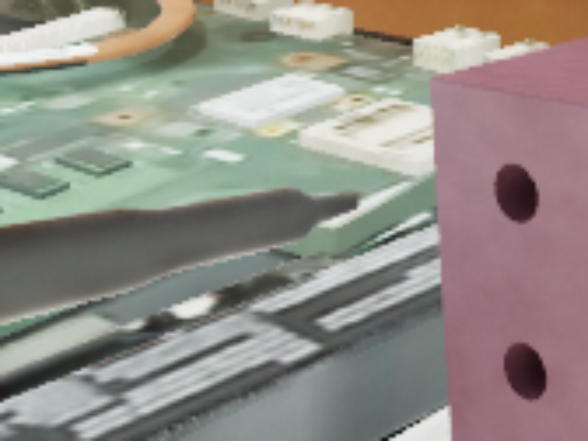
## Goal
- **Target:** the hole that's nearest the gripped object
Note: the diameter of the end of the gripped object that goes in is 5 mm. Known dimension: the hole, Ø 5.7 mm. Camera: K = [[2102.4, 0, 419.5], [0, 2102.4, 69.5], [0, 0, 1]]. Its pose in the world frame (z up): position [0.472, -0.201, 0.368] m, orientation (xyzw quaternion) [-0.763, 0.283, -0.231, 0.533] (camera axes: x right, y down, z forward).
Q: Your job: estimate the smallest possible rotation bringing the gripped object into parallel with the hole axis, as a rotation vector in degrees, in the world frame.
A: [0, -4, 1]

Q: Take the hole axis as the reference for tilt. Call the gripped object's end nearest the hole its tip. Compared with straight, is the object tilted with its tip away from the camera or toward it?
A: It's tilted with its tip away from the camera.

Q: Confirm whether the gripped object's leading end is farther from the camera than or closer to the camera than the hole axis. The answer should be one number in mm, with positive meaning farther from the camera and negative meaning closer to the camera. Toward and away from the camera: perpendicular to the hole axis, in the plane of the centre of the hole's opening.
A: -1.9

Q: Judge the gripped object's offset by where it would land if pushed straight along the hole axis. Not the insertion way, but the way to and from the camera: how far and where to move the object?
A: 1.9 mm farther from the camera

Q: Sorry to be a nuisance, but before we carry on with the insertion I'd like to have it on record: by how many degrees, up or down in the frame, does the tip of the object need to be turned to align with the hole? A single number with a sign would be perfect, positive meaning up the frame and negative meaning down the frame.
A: +4°

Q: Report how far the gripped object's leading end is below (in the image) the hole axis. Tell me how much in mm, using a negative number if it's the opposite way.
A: -3.6

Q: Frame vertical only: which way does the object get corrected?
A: Toward the bottom

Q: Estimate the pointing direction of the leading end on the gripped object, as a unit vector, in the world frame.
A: [1.00, -0.01, -0.07]
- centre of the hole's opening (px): (516, 193)
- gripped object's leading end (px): (354, 202)
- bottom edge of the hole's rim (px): (525, 223)
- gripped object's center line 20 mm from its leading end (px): (165, 240)
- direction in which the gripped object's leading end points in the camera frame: [0.73, -0.11, 0.67]
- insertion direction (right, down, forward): [0.73, -0.19, 0.65]
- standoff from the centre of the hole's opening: 20.2 mm
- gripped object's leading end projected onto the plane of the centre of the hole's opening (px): (517, 152)
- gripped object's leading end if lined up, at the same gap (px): (353, 245)
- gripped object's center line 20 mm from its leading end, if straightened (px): (166, 258)
